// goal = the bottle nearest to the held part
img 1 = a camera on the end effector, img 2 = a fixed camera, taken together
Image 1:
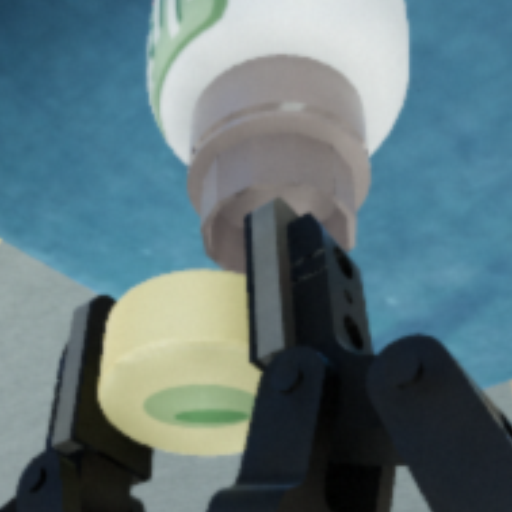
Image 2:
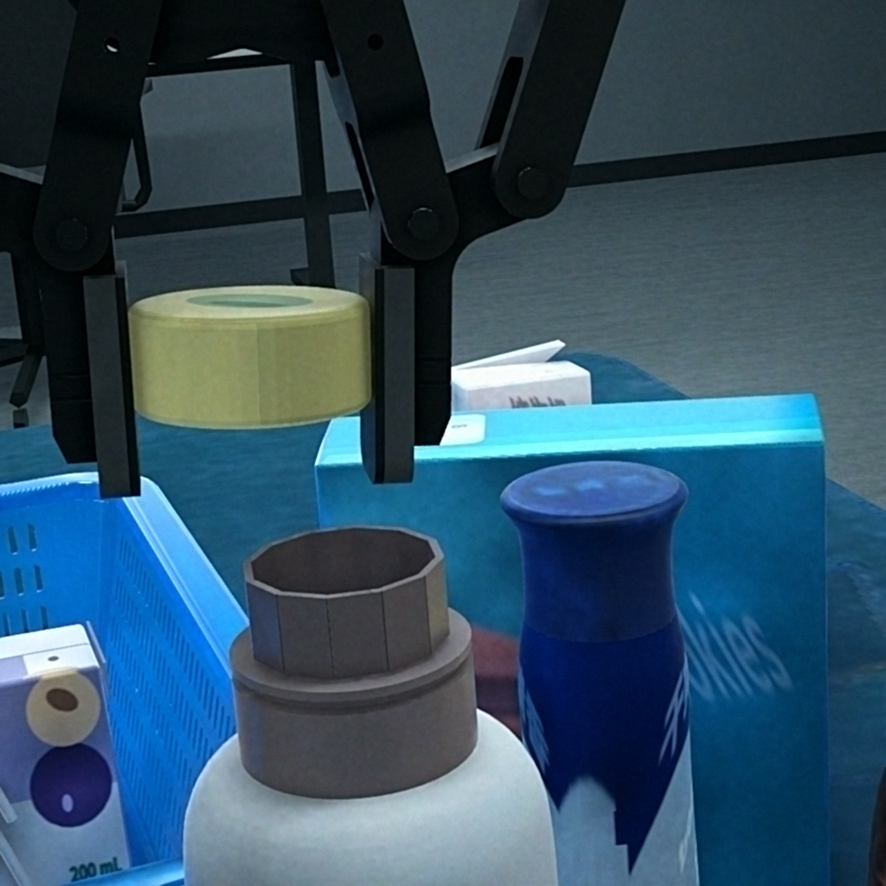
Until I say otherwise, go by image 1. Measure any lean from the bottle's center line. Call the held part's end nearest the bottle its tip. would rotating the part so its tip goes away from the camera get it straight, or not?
no
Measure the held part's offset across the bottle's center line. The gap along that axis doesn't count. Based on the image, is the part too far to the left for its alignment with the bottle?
Yes
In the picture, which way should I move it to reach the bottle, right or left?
right
